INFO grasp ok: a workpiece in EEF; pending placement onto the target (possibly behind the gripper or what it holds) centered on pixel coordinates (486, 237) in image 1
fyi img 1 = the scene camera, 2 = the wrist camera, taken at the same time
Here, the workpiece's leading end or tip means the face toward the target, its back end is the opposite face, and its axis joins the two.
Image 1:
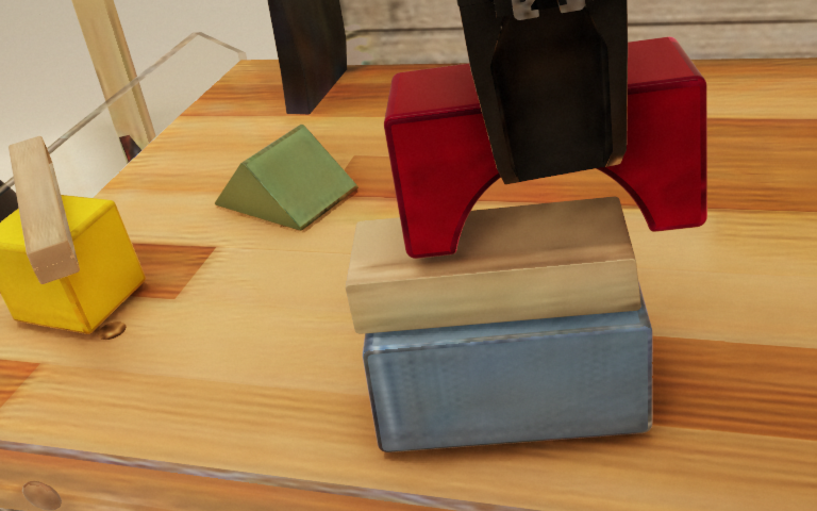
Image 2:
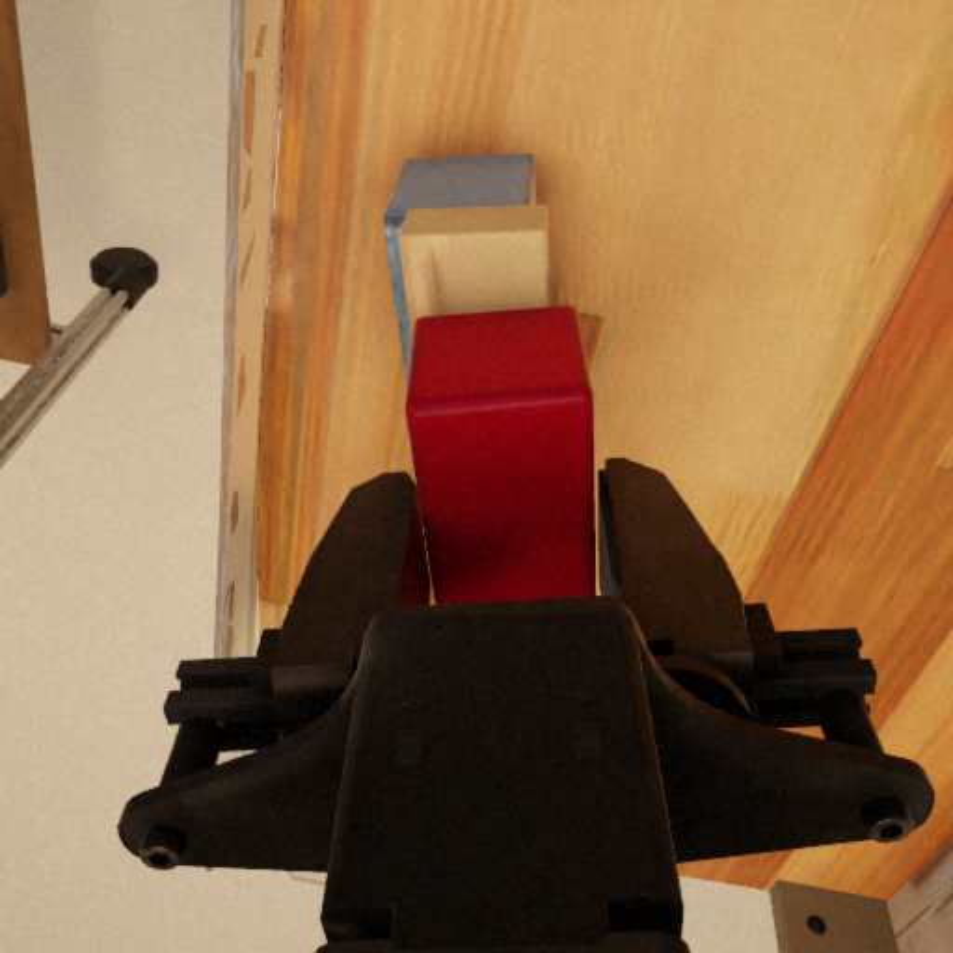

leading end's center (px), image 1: (549, 214)
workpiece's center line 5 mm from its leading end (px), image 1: (547, 193)
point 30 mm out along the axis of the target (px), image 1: (471, 109)
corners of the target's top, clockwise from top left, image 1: (354, 219), (620, 193), (638, 259), (342, 285)
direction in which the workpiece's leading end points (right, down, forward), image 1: [0.15, 0.87, 0.46]
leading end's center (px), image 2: (506, 446)
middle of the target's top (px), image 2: (482, 382)
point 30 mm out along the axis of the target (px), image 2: (465, 478)
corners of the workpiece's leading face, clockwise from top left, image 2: (414, 313), (576, 301), (583, 557), (448, 566)
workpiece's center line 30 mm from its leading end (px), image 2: (510, 546)
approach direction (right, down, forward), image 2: [0.10, -0.61, 0.79]
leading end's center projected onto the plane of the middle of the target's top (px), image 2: (506, 441)
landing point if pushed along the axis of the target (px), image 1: (549, 221)

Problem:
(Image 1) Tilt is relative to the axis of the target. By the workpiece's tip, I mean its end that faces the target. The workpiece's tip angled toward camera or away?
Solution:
toward

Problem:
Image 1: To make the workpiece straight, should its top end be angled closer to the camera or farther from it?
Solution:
It should be angled closer to the camera.

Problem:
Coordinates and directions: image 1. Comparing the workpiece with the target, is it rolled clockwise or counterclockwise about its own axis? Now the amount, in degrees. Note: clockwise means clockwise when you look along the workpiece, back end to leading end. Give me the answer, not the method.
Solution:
counterclockwise, 1.0 degrees

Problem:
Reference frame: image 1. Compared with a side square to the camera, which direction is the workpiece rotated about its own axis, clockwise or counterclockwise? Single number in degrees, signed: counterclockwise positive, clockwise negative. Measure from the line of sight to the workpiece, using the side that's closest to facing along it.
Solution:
2.5

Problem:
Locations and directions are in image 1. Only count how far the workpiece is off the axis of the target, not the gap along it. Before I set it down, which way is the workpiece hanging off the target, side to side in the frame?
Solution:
Right

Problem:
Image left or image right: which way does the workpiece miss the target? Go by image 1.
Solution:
Image right

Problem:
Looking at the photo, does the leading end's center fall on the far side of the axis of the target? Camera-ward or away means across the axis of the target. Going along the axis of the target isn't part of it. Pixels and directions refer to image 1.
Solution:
yes

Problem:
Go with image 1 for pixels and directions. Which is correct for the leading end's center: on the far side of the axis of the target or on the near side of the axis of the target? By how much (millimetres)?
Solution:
far side, 4.0 mm
